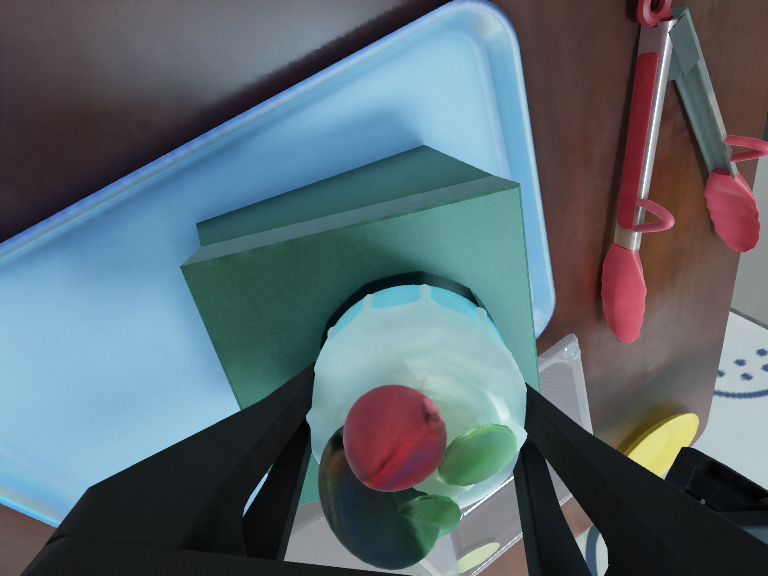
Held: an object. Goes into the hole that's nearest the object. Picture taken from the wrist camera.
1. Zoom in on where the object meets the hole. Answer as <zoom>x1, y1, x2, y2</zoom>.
<zoom>170, 136, 610, 576</zoom>
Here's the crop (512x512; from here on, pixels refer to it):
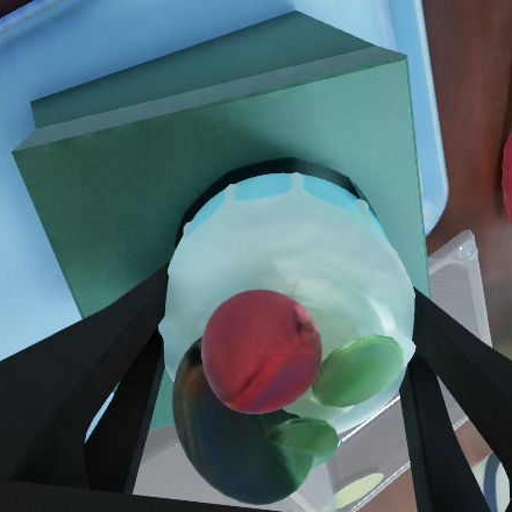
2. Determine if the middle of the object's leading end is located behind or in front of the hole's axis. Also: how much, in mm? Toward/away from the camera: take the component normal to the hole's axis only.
0.5 mm behind
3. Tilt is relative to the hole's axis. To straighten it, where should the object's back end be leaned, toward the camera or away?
It should be leaned away from the camera.
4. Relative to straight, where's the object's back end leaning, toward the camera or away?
It's leaning toward the camera.
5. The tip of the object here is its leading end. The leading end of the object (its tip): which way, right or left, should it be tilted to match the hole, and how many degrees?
Left, 9.0°
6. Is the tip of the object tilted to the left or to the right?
The tip is tilted to the right.
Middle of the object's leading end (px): (284, 273)
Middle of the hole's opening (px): (279, 258)
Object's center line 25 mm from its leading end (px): (285, 323)
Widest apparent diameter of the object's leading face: 215 px
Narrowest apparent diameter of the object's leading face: 187 px
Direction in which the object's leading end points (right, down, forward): [0.06, -0.33, 0.94]
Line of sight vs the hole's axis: 31.6°
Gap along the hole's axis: 8.8 mm
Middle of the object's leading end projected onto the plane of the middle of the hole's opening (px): (279, 259)
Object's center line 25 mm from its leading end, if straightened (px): (301, 324)
